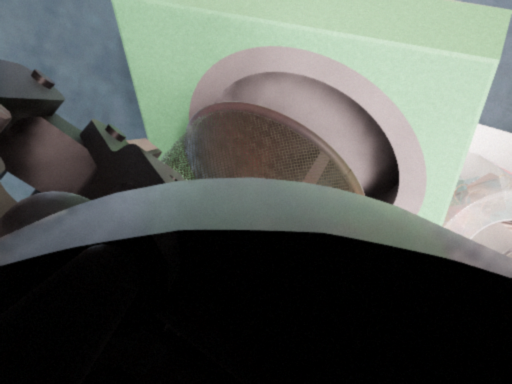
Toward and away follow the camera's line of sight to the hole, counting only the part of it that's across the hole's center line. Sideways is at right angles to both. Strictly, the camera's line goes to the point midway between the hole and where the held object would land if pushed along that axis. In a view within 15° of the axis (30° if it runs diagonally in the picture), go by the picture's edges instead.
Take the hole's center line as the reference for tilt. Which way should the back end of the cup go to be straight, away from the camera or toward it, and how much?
Toward the camera, 7.2 degrees.

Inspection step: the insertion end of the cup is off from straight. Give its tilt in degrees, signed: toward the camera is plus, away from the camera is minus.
7.2°

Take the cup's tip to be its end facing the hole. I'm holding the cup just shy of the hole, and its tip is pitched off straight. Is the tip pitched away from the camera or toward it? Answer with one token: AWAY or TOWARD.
TOWARD

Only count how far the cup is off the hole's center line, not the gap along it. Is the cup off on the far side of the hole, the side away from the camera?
Yes

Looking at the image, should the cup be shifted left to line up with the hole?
No

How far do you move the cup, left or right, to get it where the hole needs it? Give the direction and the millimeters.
3.9 mm right

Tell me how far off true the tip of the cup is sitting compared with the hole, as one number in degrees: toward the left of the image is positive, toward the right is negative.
-1.9°

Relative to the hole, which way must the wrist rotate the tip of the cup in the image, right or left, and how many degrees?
Left, 1.9 degrees

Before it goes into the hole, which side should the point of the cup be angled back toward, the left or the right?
It should be angled back toward the left.
